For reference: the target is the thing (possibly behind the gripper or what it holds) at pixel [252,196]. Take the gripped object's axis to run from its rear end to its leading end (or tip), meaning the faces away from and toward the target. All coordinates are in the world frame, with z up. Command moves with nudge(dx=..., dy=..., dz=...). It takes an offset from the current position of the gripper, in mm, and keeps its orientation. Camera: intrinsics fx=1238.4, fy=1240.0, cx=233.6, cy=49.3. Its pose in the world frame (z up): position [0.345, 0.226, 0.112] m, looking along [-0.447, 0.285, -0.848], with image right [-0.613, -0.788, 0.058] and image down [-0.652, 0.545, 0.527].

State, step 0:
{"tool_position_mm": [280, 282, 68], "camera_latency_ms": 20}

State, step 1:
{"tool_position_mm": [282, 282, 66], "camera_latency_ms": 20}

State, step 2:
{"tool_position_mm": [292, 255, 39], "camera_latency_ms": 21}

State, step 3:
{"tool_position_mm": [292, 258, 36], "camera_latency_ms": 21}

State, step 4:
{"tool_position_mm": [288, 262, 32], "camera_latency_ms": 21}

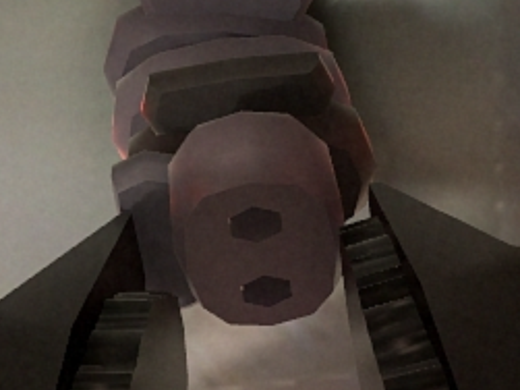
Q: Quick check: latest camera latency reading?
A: 21 ms
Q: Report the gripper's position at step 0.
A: [280, 282, 68]
